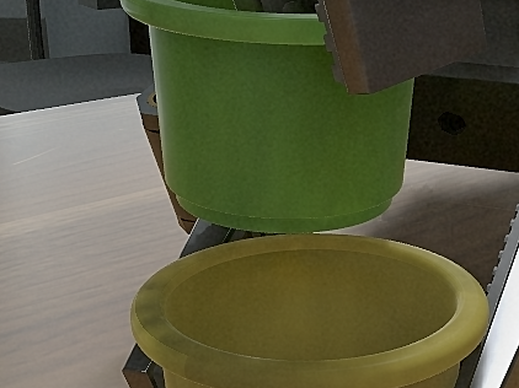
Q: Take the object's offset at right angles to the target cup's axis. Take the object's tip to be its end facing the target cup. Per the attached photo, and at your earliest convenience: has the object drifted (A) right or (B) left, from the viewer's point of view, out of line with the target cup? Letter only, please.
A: B

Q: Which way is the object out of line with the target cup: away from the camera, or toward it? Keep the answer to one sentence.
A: It is out of line away from the camera.
